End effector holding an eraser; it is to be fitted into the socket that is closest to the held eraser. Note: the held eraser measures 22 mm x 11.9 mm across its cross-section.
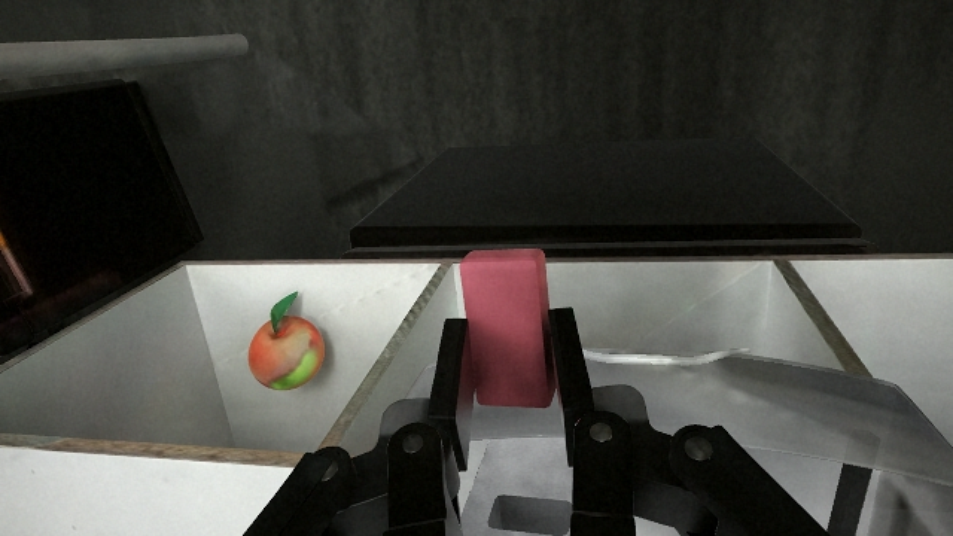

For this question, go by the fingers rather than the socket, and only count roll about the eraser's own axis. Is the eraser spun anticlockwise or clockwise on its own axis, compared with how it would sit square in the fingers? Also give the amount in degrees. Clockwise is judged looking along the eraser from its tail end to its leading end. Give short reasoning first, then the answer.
Across its leading end, its midline runs from [481, 397] to [554, 400]
Square in the fingers, that would run from [480, 401] to [554, 396]
So it's rolled about 12° clockwise
Answer: 12° clockwise
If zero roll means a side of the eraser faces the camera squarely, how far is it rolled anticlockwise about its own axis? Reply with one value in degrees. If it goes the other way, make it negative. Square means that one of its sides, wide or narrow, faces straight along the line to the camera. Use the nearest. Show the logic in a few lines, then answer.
Across its leading end, its midline runs from [481, 397] to [554, 400]
Square to the camera, that would run from [480, 402] to [554, 395]
So it's rolled about 16° clockwise
Answer: -16
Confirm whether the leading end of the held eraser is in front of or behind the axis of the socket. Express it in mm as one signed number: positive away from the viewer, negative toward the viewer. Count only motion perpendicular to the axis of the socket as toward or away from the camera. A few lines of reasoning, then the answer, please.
Leading end at [517, 399], socket at [530, 514]
Gap along the axis ≈ 36.5 mm
Pushed straight in, it lands at [527, 498]
Its miss has a component of 15.7 px away from the viewer
Scale that way ≈ 2.37 px/mm
Offset = 15.7 / 2.37 = 6.6 mm
Answer: 6.6
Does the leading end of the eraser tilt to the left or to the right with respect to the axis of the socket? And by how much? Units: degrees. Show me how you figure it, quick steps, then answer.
Leading end at [517, 399]
30 mm back along its center line: [506, 302]
If it were straight, that would be at [507, 305]
The difference has a component of 0.4 px to the left
At about 3.65 px/mm, that's 0.4 / 3.65 = 0.1 mm
Its tail end leans asin(0.1 / 30) = 0° that way
Answer: 0°
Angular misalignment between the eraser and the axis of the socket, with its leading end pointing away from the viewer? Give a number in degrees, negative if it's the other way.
-4
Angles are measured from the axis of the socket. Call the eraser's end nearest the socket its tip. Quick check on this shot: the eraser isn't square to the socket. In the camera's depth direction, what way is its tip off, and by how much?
Toward the camera, 4°
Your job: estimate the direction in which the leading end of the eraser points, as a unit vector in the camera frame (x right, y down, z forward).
[0.12, 0.95, 0.29]
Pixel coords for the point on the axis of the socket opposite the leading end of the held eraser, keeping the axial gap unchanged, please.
[519, 412]
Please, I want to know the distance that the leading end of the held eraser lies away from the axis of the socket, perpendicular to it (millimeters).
6.6
